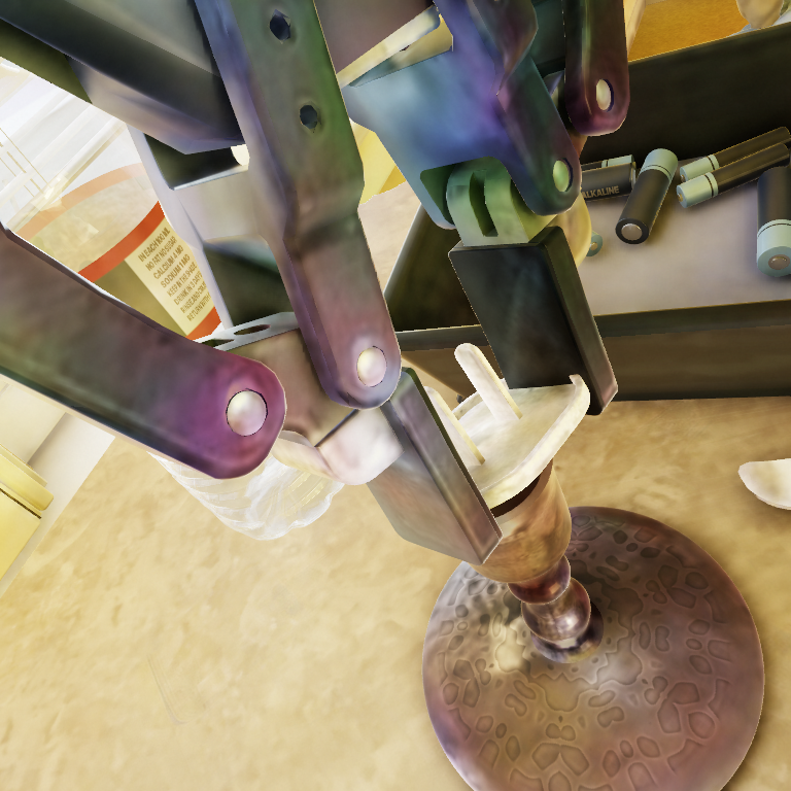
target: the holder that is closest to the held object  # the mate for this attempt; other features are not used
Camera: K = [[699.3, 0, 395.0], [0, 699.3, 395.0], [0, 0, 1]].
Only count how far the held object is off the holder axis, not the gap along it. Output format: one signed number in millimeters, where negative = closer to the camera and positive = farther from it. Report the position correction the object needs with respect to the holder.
4.4
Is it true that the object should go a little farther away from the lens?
Yes
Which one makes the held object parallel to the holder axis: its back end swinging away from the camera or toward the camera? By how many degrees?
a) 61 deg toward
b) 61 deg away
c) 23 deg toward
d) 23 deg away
c
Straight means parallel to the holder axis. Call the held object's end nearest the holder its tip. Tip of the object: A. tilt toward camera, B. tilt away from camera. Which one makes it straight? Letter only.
B
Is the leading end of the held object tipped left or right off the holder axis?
right
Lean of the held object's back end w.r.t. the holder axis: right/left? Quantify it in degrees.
left, 7 deg
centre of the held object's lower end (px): [495, 445]
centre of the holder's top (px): [480, 466]
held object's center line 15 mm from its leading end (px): [453, 383]
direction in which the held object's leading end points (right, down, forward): [0.55, 0.77, 0.31]
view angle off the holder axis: 40 deg
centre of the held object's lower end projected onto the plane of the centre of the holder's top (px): [508, 471]
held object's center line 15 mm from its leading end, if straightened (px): [470, 394]
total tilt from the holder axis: 23 deg
